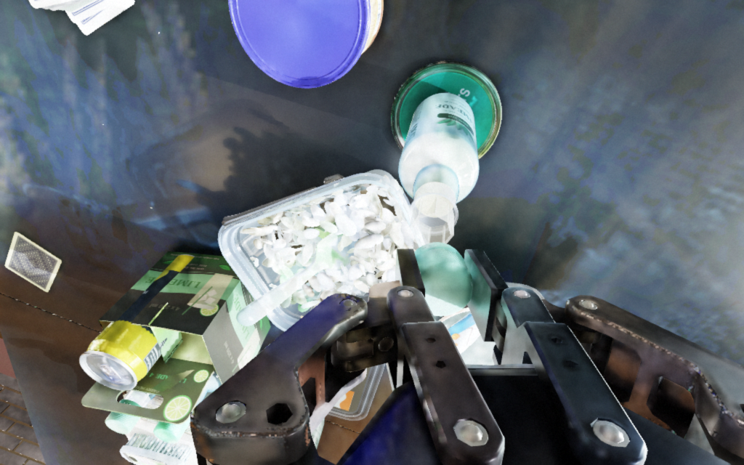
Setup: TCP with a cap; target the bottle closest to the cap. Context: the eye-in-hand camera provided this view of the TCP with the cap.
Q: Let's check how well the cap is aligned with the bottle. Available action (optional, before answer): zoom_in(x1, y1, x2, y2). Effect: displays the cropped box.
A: zoom_in(360, 190, 510, 340)
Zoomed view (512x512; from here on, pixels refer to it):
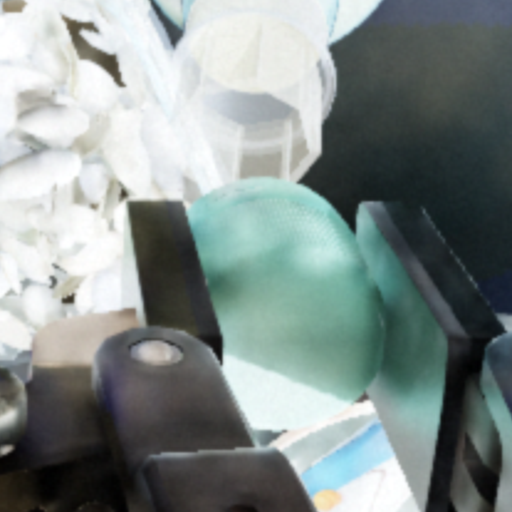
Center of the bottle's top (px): [244, 140]
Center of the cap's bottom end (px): [256, 263]
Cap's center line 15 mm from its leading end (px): [276, 319]
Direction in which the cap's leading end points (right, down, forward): [-0.01, -0.37, 0.93]
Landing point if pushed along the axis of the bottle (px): [261, 198]
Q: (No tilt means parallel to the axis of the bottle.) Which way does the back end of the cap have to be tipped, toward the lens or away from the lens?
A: Away from the lens
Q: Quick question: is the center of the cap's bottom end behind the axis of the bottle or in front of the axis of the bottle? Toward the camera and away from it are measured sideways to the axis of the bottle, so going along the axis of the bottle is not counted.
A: Behind
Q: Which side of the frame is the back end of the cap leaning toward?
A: Right
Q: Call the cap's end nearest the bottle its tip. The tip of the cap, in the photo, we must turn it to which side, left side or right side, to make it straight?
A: right
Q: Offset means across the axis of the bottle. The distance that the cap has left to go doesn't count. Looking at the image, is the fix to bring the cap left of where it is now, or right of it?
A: The fix is to bring it left.
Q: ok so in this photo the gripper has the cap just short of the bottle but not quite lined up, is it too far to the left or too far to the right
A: too far to the right
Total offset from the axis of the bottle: 9.9 mm
